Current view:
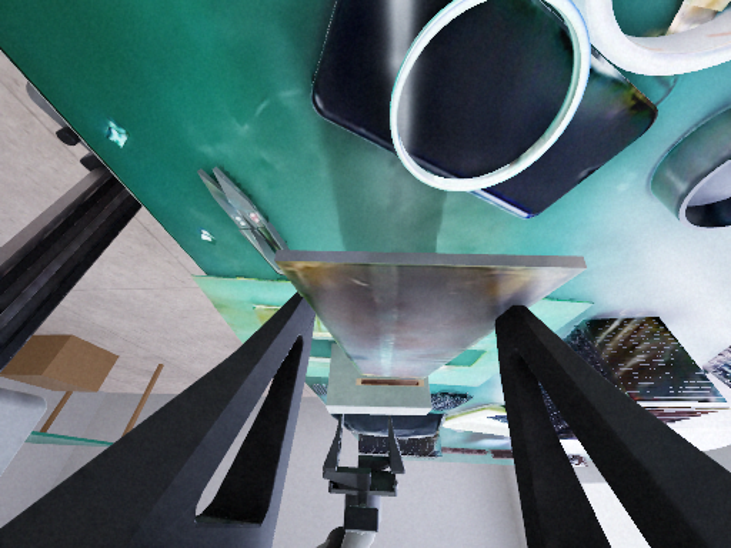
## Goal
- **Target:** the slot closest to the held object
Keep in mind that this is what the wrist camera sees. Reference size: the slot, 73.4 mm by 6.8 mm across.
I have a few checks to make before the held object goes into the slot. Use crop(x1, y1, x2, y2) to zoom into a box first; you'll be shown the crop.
crop(260, 180, 520, 440)
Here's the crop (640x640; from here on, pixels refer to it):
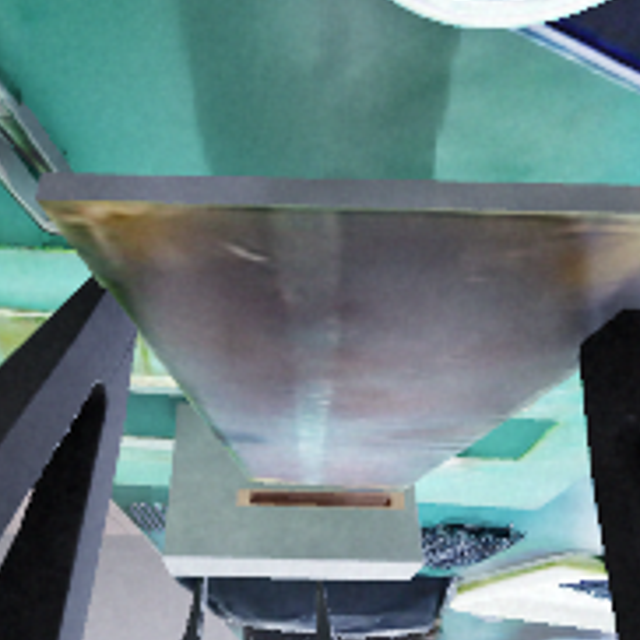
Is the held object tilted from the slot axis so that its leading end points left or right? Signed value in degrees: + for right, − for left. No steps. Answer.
0
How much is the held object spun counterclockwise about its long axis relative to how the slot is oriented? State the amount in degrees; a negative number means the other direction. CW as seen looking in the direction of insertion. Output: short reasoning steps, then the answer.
Across its leading end, its midline runs from x=249, y=477 to x=403, y=487
Matched to the slot, that would run from x=249, y=481 to x=403, y=483
So it's rolled about 3° clockwise
Final answer: -3
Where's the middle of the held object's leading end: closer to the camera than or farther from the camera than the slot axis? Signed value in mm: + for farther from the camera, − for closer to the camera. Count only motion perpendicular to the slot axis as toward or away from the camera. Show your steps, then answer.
Leading end at x=325, y=482, slot at x=320, y=499
Gap along the axis ≈ 48.9 mm
Pushed straight in, it lands at x=316, y=512
Its miss has a component of 13.6 px closer to the camera
Scale that way ≈ 1.98 px/mm
Offset = 13.6 / 1.98 = 6.9 mm
Final answer: -6.9
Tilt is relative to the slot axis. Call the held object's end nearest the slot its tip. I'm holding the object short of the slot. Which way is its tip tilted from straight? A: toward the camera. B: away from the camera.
B
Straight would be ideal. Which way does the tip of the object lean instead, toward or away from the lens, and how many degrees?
Away from the lens, 12°
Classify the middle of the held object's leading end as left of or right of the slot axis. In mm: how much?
Left, 0.1 mm
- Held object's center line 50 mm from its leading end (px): x=329, y=469
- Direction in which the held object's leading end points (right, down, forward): [0.06, 0.44, 0.90]
